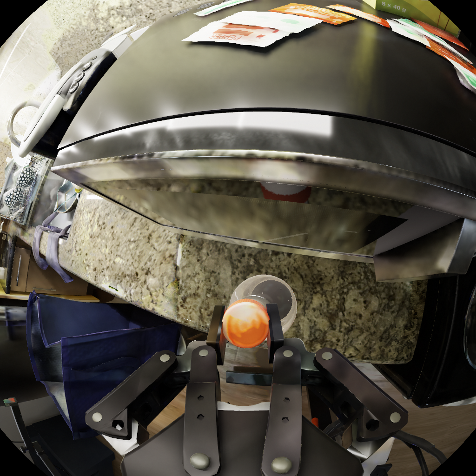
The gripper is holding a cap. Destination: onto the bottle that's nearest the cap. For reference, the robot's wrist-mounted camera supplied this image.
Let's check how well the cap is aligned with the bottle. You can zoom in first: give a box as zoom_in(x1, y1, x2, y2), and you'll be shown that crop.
zoom_in(200, 290, 300, 390)
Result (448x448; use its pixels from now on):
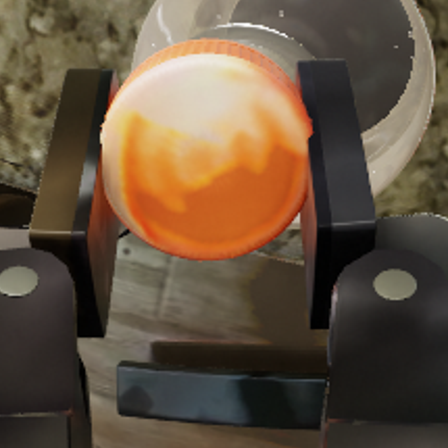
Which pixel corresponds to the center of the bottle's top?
[240, 115]
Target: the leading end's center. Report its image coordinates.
[208, 136]
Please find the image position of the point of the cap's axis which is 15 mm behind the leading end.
[207, 158]
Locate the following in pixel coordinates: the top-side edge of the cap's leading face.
[208, 38]
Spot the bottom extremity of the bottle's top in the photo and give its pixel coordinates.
[240, 205]
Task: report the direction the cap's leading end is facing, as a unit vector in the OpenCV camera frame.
[0.05, 0.20, 0.98]
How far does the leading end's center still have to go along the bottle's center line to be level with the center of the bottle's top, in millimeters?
Unclear when looking along the axis: probably 15 to 33 mm. A look from the side would help.
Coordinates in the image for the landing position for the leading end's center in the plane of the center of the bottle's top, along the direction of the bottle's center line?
[240, 111]
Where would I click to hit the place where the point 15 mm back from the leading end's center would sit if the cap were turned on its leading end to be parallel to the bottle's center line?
[184, 154]
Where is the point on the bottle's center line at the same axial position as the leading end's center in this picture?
[207, 142]
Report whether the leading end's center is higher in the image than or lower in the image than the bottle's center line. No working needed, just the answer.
higher
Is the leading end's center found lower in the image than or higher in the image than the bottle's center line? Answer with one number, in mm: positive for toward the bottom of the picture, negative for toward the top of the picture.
-0.8
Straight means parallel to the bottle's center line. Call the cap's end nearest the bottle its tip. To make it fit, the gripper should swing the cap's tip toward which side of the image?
Right
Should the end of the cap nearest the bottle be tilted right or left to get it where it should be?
right
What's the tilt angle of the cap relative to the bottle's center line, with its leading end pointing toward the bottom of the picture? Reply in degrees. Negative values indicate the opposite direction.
-2
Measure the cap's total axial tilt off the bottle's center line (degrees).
11°
